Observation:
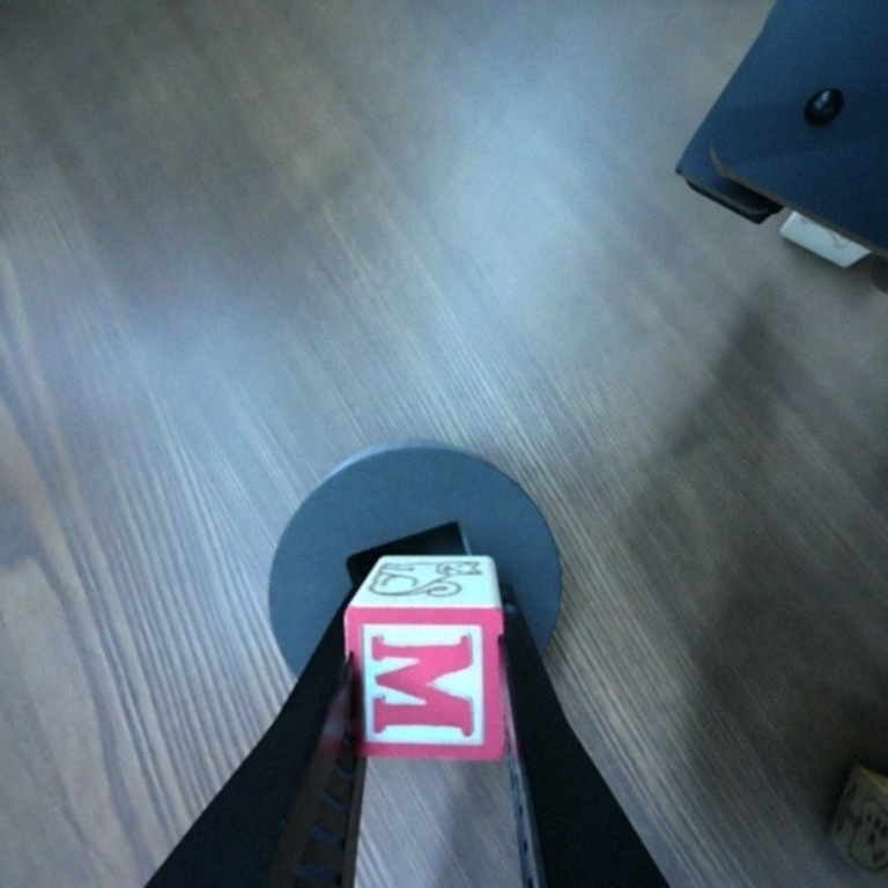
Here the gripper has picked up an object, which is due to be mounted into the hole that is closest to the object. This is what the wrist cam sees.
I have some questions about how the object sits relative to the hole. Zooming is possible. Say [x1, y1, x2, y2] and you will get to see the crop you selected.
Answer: [270, 410, 570, 710]
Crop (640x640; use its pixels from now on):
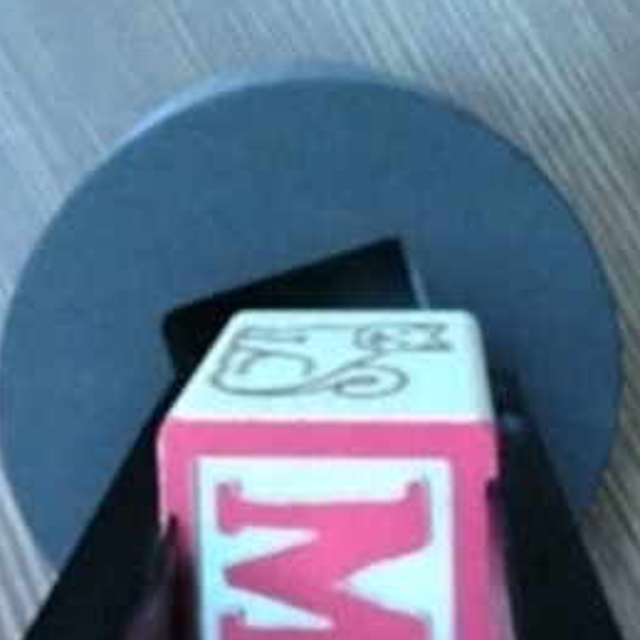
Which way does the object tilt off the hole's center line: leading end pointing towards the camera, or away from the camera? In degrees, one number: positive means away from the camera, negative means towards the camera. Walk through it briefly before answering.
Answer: If it were straight, the object would be seen about 26° from end-on
It's seen about 24° from end-on
Its rear end leans 26 - 24 = 2° towards the camera, so its leading end points away from the camera
Answer: 2
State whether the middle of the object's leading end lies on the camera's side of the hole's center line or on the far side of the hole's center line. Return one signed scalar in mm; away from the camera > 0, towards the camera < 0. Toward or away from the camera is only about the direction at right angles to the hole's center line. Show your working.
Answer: Leading end at (356,433), hole at (320,392)
Gap along the axis ≈ 16.7 mm
Pushed straight in, it lands at (344,377)
Its miss has a component of 9.3 px towards the camera
Scale that way ≈ 7.02 px/mm
Offset = 9.3 / 7.02 = 1.3 mm
Answer: -1.3
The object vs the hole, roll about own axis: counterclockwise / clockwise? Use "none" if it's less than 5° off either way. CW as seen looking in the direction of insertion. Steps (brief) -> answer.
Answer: Across its leading end, its midline runs from (232,432) to (481,434)
Matched to the hole, that would run from (238,465) to (476,400)
So it's rolled about 16° clockwise
Answer: clockwise
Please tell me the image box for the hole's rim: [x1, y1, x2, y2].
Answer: [154, 231, 477, 551]
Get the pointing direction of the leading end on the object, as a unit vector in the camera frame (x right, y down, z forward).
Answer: [0.06, -0.05, 1.00]
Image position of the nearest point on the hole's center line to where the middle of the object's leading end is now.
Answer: (328,449)
